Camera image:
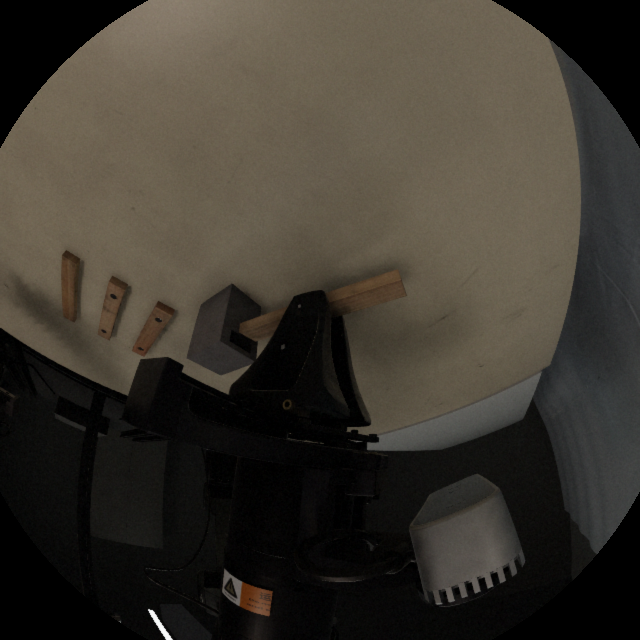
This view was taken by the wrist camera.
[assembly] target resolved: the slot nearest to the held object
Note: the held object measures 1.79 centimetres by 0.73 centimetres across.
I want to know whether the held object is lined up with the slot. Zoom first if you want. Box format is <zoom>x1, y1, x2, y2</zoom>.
<zoom>190, 290, 290, 390</zoom>
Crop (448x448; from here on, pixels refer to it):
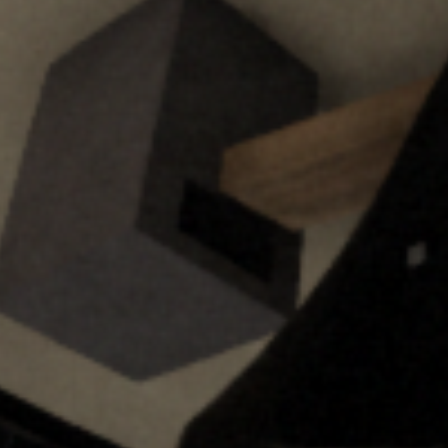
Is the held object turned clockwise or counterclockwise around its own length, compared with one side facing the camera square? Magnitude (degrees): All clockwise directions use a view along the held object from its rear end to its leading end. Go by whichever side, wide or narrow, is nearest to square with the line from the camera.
Clockwise, 34 degrees
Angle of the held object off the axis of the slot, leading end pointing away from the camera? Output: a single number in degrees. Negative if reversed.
-1
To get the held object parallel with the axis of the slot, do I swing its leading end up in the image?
No
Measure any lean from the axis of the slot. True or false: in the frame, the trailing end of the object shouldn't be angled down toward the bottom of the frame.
True
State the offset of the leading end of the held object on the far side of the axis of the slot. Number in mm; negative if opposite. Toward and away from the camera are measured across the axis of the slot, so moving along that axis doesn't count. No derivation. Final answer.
8.8
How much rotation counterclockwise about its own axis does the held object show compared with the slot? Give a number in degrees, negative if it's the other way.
7
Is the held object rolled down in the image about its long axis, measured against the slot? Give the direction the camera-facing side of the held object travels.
Yes
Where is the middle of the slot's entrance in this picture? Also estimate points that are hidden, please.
(228, 232)
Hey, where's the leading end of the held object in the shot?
(258, 191)
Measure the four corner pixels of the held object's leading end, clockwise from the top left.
(222, 148), (295, 192), (293, 232), (218, 190)
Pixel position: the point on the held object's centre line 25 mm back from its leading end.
(385, 149)
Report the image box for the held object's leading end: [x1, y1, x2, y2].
[218, 148, 295, 232]
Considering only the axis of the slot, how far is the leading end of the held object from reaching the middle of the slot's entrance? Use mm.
1.8 mm
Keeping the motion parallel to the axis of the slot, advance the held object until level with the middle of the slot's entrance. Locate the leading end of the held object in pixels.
(250, 195)
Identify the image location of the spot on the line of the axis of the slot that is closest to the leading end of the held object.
(236, 228)
